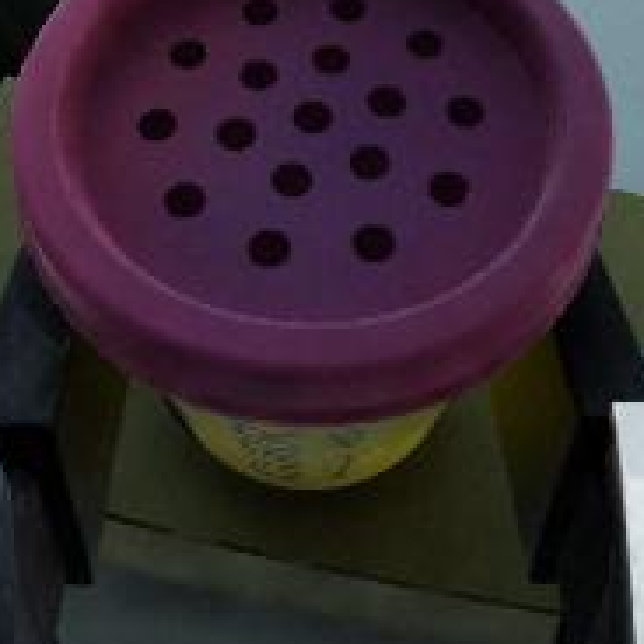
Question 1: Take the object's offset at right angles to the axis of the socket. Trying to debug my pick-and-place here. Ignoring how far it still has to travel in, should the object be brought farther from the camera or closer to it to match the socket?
Farther
